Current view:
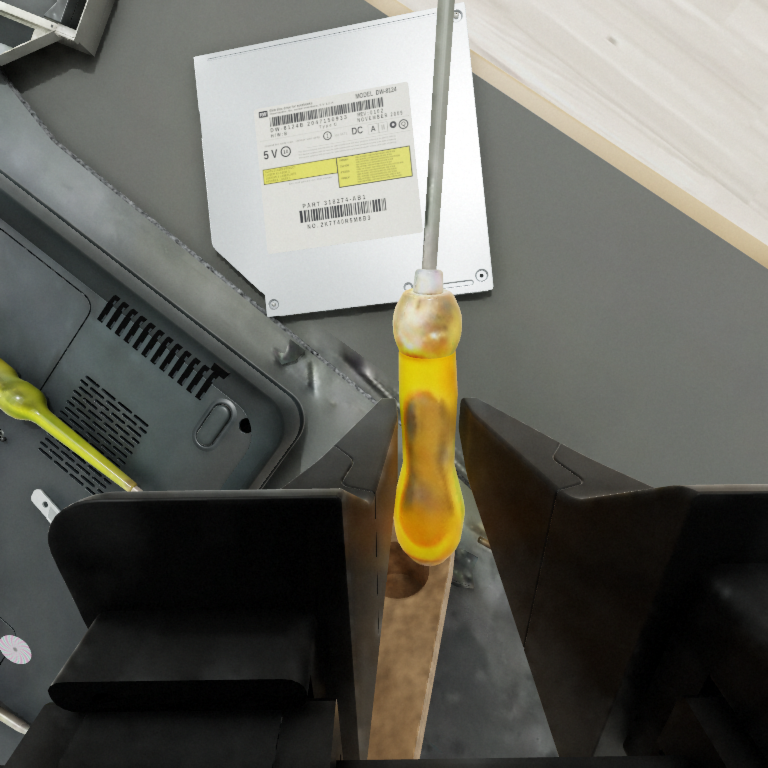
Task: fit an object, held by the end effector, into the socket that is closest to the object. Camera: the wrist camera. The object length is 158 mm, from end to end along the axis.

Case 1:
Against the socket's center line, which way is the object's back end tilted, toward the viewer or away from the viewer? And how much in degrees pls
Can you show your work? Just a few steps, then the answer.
If it were straight, the object would be seen about 37° from end-on
It's seen about 45° from end-on
Its back end leans 45 - 37 = 8° away from the viewer, so its leading end points toward the viewer
Answer: 8 degrees away

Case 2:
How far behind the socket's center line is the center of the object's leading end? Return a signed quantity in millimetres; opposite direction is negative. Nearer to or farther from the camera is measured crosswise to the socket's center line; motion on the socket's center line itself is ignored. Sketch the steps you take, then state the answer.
Leading end at [427, 552], socket at [396, 567]
Gap along the axis ≈ 19.8 mm
Pushed straight in, it lands at [426, 589]
Its miss has a component of 20.9 px toward the viewer
Scale that way ≈ 2.65 px/mm
Offset = 20.9 / 2.65 = 7.9 mm
Answer: -7.9

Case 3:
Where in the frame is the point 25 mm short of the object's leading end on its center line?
[429, 485]

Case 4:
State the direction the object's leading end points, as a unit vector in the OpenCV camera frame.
[0.03, 0.93, 0.38]

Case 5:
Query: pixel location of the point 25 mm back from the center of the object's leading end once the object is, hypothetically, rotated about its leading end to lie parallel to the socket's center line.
[430, 494]
